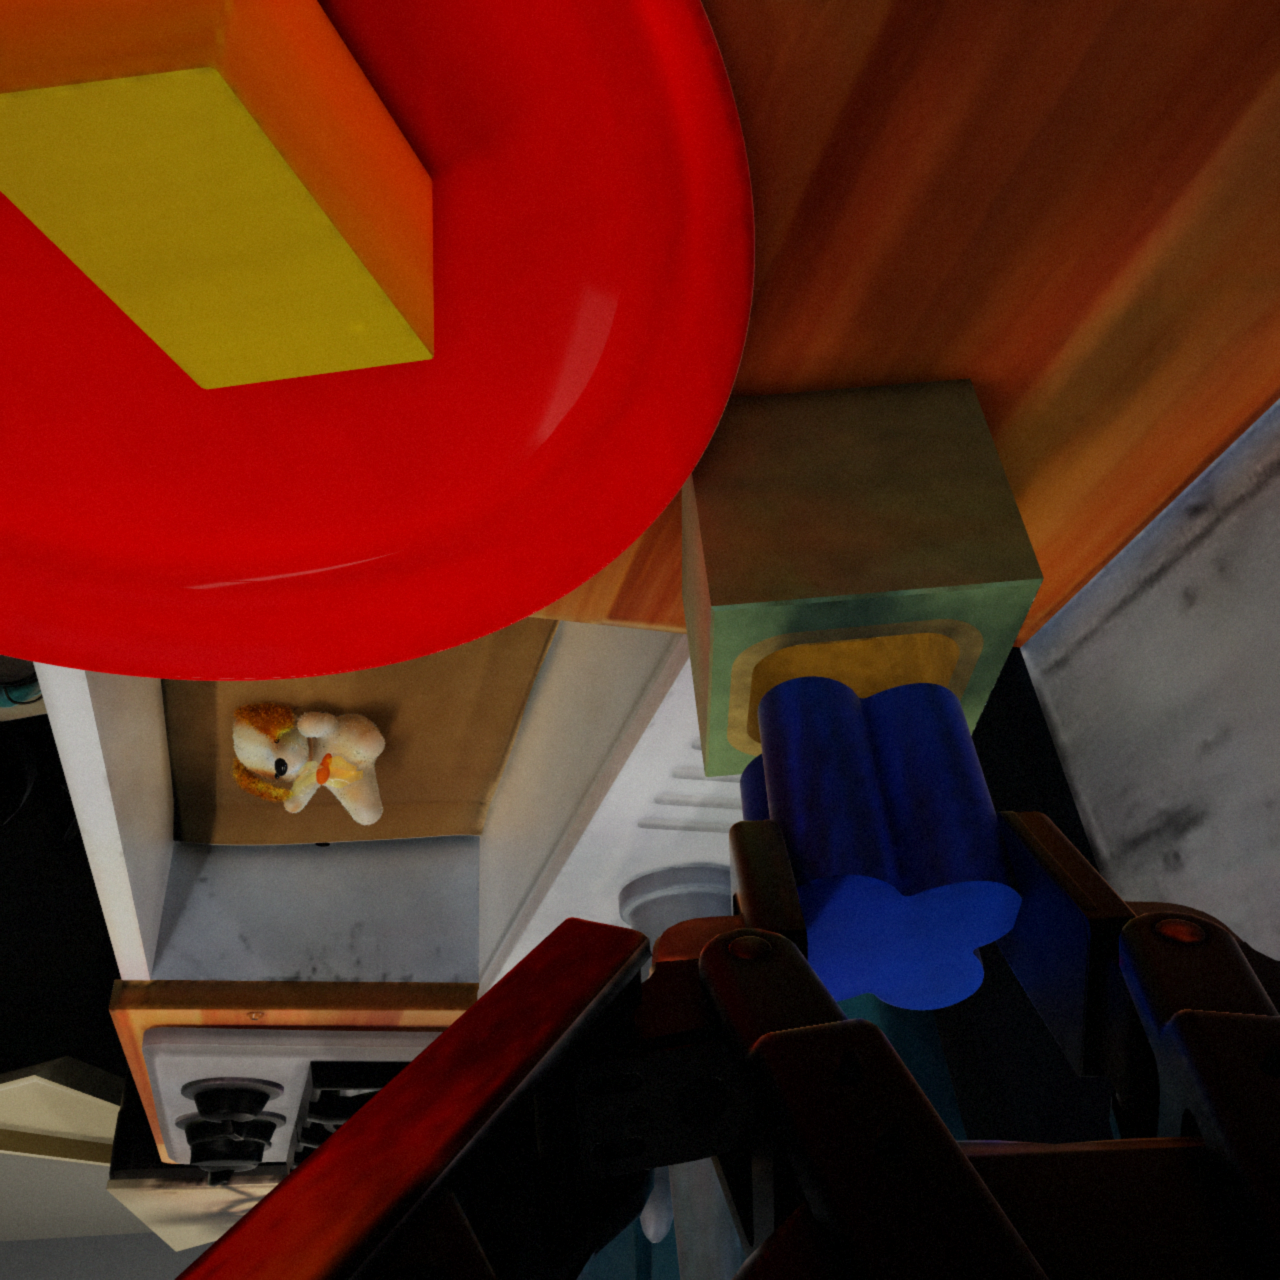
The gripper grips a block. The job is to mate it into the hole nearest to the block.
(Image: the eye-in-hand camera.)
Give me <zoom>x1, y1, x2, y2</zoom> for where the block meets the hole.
<zoom>580, 570, 1090, 1080</zoom>
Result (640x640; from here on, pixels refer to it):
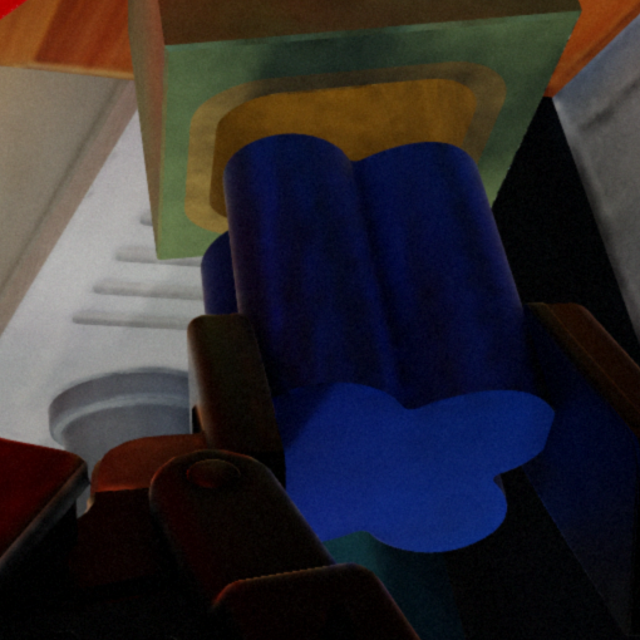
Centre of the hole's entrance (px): (337, 156)
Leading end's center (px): (335, 226)
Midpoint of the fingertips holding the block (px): (380, 375)
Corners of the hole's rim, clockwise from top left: (219, 97), (489, 74), (437, 207), (206, 227)
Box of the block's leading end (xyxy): [191, 126, 495, 312]
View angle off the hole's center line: 61°
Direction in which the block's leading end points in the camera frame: [0.00, -0.67, 0.74]
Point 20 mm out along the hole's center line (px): (364, 279)
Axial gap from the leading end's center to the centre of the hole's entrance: 12.4 mm
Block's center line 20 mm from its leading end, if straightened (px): (363, 359)
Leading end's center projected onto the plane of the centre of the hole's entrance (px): (319, 151)

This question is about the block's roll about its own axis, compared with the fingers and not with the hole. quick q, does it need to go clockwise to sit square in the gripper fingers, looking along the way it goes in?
no

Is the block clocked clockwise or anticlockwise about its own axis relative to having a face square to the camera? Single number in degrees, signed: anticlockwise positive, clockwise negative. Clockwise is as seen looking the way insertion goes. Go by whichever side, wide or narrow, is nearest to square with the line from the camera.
-20

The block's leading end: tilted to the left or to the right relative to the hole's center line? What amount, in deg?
0°

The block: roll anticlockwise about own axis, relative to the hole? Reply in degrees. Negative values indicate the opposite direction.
-8

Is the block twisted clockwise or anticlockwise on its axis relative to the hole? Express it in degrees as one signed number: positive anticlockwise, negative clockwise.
-8

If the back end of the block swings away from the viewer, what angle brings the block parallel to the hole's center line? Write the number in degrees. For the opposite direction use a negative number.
14

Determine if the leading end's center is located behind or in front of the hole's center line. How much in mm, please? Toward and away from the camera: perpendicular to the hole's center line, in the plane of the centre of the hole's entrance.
2.4 mm in front

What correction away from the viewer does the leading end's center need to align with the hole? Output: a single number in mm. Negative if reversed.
2.4

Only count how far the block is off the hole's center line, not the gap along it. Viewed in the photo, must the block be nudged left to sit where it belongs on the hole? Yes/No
No

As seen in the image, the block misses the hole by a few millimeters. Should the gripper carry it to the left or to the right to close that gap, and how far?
To the right, 2.4 mm
